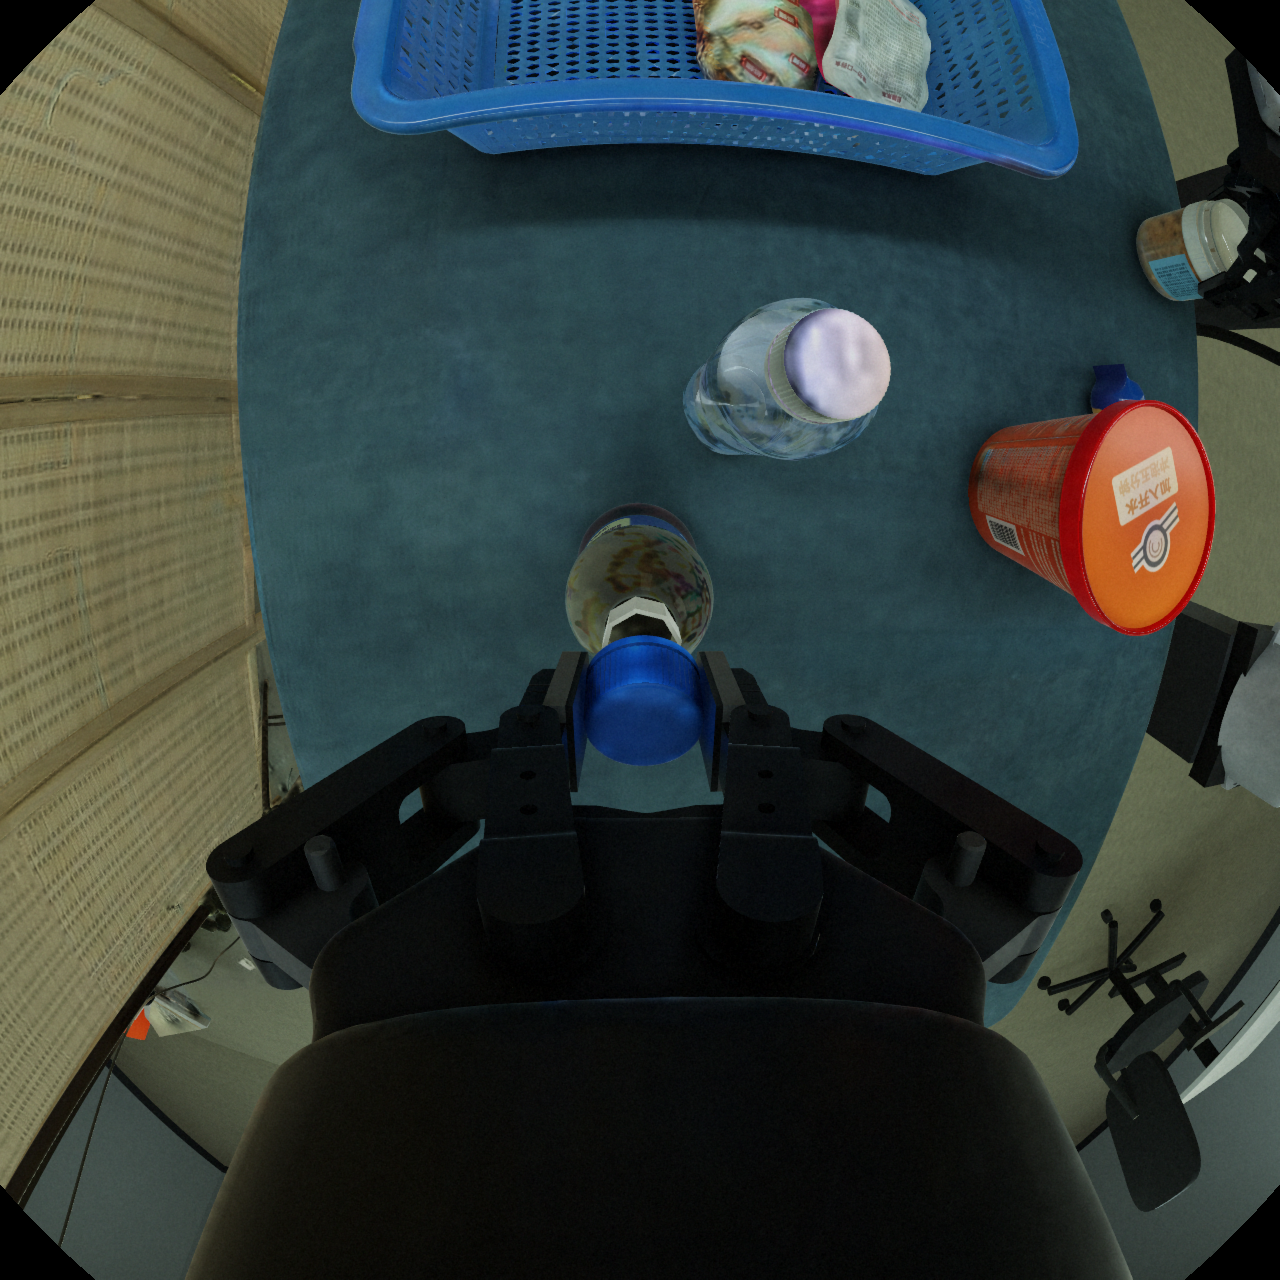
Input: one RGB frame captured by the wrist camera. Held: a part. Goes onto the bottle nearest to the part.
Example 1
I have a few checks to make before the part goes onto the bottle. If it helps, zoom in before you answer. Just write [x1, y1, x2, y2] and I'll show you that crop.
[520, 530, 760, 770]
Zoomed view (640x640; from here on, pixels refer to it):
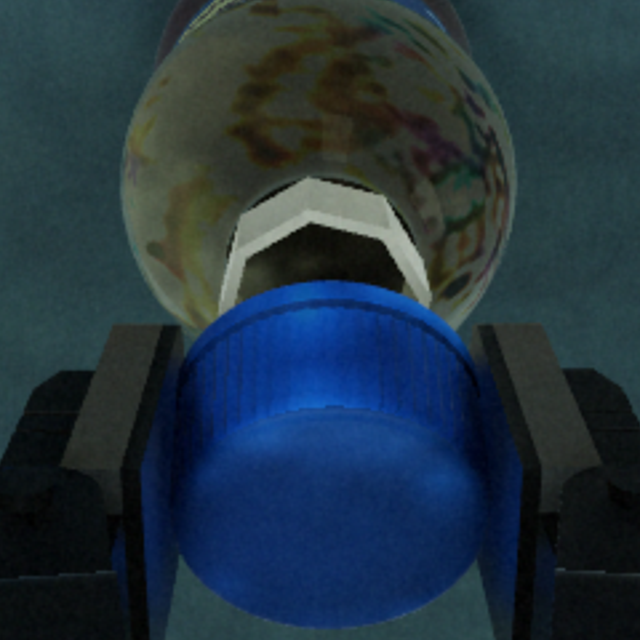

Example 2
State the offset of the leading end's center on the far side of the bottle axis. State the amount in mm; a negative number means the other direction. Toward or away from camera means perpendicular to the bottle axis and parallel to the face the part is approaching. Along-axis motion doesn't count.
-0.1

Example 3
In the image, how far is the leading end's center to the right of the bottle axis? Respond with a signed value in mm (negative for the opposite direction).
0.1

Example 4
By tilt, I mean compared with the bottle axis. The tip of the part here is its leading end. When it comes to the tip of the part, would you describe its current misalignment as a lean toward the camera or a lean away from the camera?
Toward

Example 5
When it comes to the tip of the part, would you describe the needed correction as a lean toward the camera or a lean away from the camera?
Away
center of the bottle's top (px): (323, 313)
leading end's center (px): (327, 403)
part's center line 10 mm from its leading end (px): (329, 471)
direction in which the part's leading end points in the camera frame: [-0.02, -0.59, 0.81]

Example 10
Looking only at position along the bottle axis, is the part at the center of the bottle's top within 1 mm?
no
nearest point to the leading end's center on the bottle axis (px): (326, 404)
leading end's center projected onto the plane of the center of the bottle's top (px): (323, 312)
